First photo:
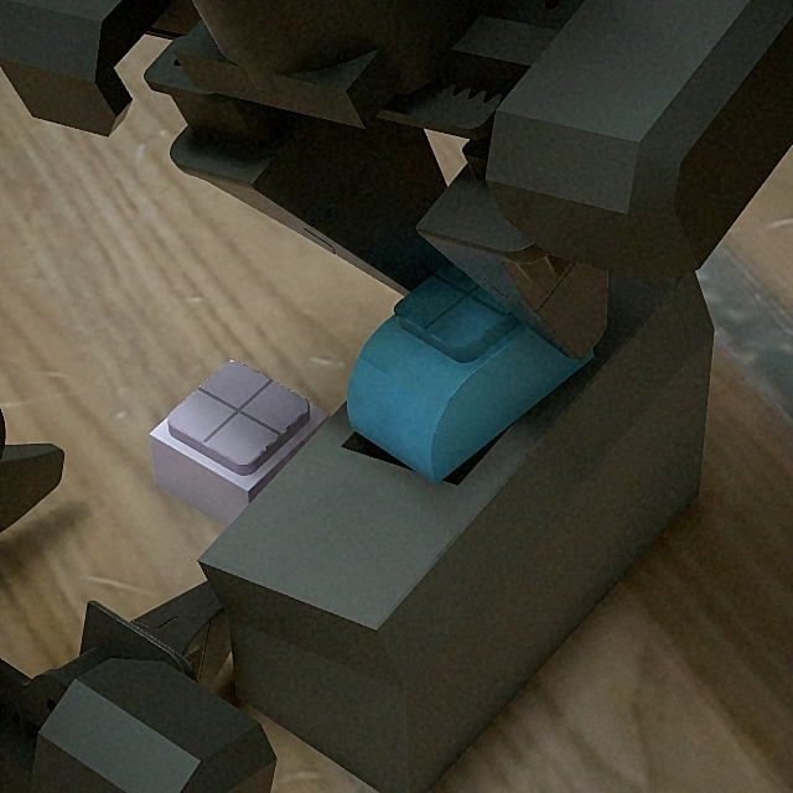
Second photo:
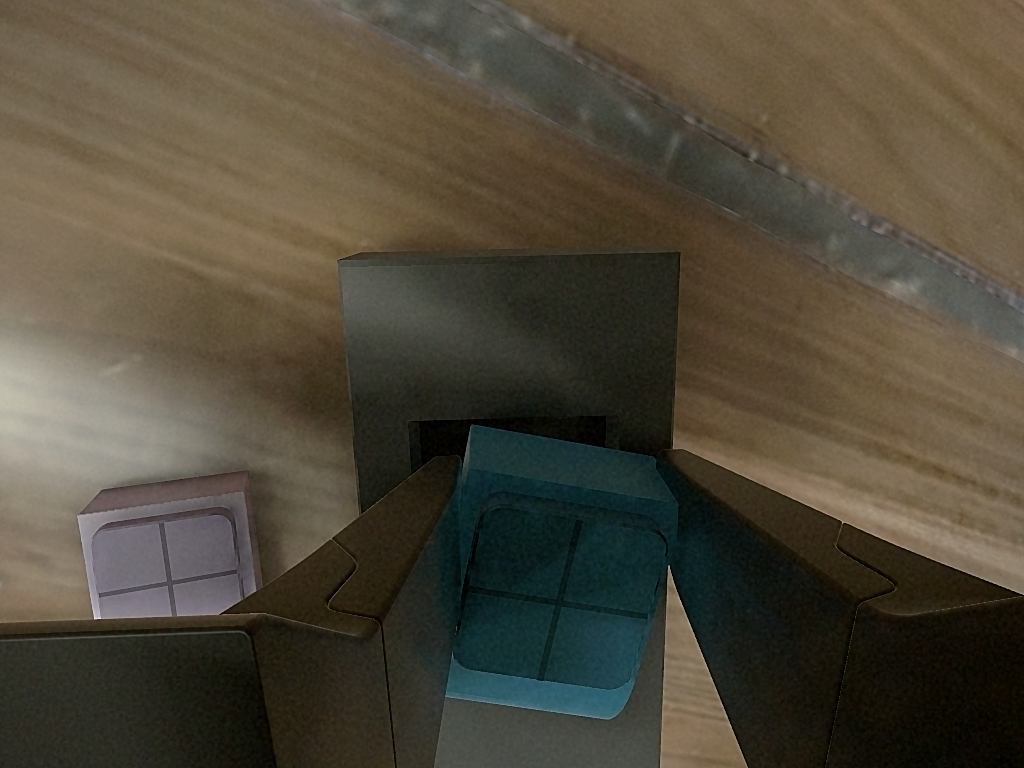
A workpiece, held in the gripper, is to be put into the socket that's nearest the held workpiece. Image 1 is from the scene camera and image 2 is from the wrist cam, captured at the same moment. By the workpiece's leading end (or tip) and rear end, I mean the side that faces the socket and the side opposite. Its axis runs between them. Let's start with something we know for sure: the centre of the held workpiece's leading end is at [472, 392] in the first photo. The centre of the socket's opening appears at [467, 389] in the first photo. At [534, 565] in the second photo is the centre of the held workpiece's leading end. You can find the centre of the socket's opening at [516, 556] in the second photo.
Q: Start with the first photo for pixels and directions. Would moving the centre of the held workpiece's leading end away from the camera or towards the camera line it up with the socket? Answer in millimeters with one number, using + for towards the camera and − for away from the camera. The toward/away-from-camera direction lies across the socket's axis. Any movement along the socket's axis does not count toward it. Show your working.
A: The first photo: leading end at [472, 392], socket at [467, 389]
The second photo: leading end at [534, 565], socket at [516, 556]
Let g be the gap along the axis, d the offset away from the first photo's camera, and s the offset to the right in the first photo
s ≈ 0.9 mm
In the first photo it looks -1.2 mm out along the axis: 0.78 g + 0.62 d = -1.2
In the second photo it looks 1.6 mm out along the axis: 0.48 g - 0.55 d - 0.68 s = 1.6
Solving: g = 1.0 mm, d = -3.2 mm
=> -3.2
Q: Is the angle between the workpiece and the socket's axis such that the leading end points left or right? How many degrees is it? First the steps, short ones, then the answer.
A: Leading end at [472, 392]
20 mm back along its center line: [446, 327]
If it were straight, that would be at [445, 326]
The difference has a component of 0.3 px right
At about 4.57 px/mm, that's 0.3 / 4.57 = 0.1 mm
Its rear end leans asin(0.1 / 20) = 0° that way
=> 0 degrees
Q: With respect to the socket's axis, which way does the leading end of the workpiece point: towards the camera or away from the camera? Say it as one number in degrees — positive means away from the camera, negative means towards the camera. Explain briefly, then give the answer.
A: Leading end at [472, 392]
20 mm back along its center line: [446, 327]
If it were straight, that would be at [445, 326]
The difference has a component of 1.2 px towards the camera
At about 2.75 px/mm, that's 1.2 / 2.75 = 0.4 mm
Its rear end leans asin(0.4 / 20) = 1° that way, so its leading end points away from the camera
=> 1
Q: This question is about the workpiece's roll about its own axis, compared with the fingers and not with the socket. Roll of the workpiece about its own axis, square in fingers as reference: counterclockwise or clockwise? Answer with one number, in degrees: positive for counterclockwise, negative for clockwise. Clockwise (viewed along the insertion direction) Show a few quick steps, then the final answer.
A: Across its leading end, its midline runs from [393, 456] to [550, 330]
Square in the fingers, that would run from [408, 464] to [534, 323]
So it's rolled about 12° clockwise
=> -12
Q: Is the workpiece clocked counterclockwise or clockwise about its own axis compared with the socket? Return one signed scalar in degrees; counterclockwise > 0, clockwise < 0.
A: -13
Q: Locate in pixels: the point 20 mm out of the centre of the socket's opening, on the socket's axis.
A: [439, 323]
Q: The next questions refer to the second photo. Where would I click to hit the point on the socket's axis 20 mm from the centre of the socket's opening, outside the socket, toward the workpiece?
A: [520, 623]
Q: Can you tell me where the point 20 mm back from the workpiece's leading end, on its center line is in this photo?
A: [544, 635]
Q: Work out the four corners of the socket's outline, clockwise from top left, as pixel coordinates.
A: [407, 421], [619, 415], [614, 677], [424, 683]
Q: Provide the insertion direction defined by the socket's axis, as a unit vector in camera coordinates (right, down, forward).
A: [-0.02, -0.25, 0.97]
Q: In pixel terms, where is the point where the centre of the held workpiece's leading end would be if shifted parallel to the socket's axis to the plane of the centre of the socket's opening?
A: [534, 562]
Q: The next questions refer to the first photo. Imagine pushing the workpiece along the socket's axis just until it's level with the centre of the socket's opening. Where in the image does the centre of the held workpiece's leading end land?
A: [474, 396]
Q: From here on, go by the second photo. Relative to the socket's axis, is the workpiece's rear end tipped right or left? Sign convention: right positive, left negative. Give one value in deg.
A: 1
